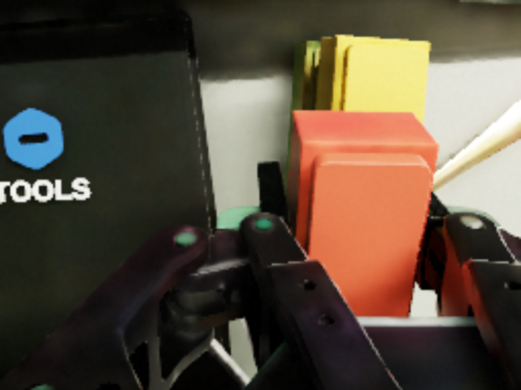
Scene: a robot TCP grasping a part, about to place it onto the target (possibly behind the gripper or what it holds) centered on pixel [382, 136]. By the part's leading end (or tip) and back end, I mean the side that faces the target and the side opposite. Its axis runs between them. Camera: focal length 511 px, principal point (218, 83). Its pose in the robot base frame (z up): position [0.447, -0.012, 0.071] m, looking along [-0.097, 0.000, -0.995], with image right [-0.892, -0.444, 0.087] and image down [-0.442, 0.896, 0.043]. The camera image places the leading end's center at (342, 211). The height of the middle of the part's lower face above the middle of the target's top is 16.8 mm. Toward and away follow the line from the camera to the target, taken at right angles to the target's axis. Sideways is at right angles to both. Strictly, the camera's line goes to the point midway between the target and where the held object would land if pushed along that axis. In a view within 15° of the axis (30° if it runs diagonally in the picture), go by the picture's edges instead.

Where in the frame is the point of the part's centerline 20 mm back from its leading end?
(357, 258)
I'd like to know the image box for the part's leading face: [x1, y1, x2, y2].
[281, 109, 413, 299]
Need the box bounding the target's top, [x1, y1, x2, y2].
[334, 42, 430, 227]
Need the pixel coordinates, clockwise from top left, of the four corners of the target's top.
(348, 42), (430, 48), (415, 227), (334, 224)
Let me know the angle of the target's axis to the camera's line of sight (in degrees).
24.2°
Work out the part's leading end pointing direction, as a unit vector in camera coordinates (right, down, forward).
[0.03, -0.35, 0.94]
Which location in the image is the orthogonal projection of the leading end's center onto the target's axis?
(406, 144)
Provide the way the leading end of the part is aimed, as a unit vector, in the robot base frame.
[0.04, -0.33, -0.94]
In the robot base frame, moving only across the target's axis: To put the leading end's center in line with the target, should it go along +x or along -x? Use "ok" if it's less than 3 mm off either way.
-x
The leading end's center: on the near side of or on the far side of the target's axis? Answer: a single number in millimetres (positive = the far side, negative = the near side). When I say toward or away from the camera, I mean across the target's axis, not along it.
-6.7
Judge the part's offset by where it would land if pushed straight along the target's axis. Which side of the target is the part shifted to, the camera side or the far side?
The camera side, 6.7 mm.
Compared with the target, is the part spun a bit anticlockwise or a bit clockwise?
anticlockwise
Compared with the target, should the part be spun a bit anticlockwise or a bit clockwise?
clockwise
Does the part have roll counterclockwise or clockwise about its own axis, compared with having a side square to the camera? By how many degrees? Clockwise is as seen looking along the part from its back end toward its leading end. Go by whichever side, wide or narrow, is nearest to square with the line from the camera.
Clockwise, 20.3°
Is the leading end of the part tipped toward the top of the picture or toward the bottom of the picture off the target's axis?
Up
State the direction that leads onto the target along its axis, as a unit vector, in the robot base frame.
[0.00, 0.00, -1.00]
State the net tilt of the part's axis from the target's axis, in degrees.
19.4°
